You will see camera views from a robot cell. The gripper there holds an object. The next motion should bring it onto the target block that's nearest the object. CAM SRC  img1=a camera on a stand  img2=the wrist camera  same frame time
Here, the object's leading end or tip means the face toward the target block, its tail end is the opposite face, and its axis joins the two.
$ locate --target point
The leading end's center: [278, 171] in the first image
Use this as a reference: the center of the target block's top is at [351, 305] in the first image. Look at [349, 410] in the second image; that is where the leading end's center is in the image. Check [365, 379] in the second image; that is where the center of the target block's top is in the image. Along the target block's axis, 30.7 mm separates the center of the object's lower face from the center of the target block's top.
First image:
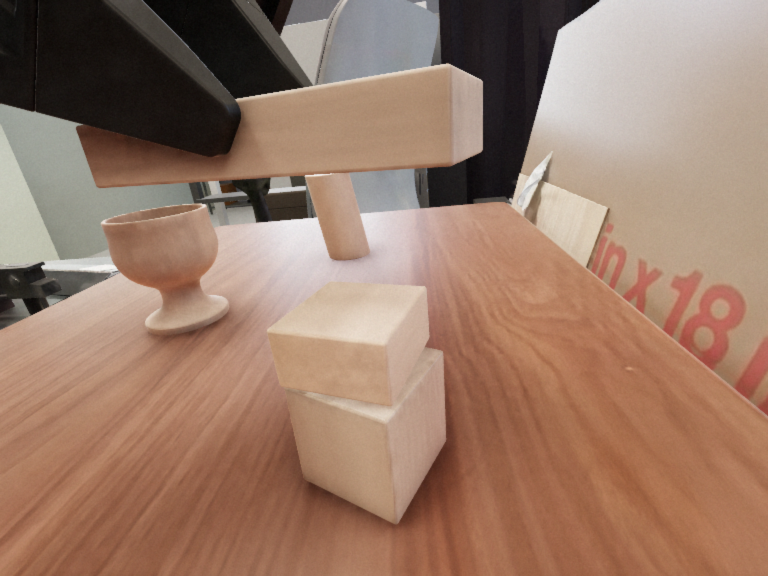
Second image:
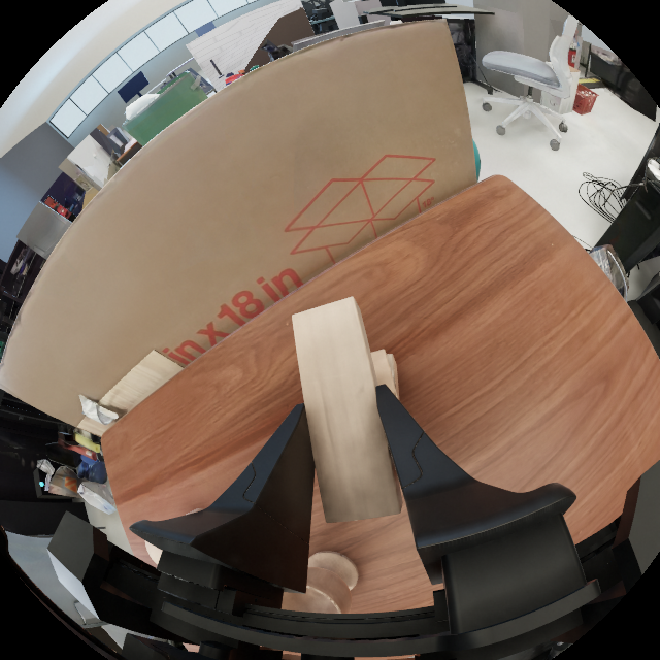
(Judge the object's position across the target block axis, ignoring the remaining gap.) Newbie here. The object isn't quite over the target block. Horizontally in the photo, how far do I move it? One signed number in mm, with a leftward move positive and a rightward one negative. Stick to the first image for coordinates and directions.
-11.4 mm
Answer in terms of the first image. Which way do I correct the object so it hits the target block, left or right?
right
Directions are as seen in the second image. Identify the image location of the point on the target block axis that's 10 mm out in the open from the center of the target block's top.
[362, 376]
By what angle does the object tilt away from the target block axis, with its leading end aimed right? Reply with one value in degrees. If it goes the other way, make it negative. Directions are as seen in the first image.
0
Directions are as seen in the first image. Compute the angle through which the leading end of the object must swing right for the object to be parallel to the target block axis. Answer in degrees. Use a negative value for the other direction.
0
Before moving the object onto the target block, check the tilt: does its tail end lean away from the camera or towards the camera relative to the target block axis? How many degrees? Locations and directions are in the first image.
0 deg
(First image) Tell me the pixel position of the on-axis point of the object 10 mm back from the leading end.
[270, 125]
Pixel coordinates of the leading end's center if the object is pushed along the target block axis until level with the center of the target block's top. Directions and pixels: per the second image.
[362, 412]
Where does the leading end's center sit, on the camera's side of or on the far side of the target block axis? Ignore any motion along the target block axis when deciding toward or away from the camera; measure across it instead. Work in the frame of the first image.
far side
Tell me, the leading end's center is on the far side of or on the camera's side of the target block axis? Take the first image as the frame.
far side
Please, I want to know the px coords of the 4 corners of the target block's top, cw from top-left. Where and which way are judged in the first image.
[261, 329], [329, 279], [429, 285], [385, 344]
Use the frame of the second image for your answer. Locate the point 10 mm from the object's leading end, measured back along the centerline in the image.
[343, 408]
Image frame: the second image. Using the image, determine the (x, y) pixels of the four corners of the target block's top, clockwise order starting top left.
[335, 361], [385, 347], [397, 398], [344, 410]
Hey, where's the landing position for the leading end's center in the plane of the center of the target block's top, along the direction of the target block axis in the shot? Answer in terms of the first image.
[302, 291]
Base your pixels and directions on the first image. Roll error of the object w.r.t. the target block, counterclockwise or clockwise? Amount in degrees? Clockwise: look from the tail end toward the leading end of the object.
0 deg
